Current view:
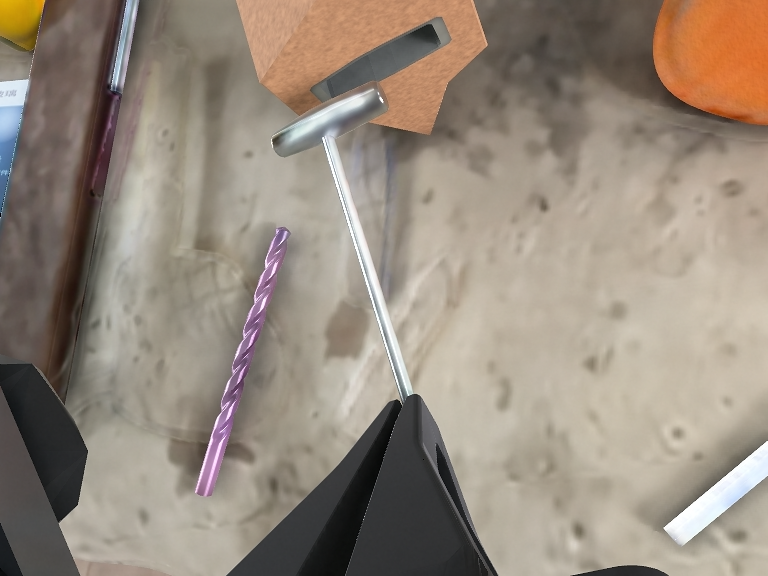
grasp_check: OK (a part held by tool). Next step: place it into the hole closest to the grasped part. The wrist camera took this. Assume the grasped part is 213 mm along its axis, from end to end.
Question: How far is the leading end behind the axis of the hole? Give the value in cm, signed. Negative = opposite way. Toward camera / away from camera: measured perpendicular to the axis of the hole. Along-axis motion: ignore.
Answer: -1.05

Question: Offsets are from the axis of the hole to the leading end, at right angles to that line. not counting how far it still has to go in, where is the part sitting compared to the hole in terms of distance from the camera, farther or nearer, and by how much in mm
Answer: nearer, 10.5 mm

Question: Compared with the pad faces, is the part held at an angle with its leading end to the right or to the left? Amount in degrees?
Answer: Left, 1°
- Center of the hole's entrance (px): x=379, y=64
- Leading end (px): x=323, y=105
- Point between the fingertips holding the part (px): x=412, y=413
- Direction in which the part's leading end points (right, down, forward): [-0.30, -0.93, 0.22]

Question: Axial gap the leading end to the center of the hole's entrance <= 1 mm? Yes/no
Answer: No
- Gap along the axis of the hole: 1.44 cm
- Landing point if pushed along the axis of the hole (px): x=311, y=67
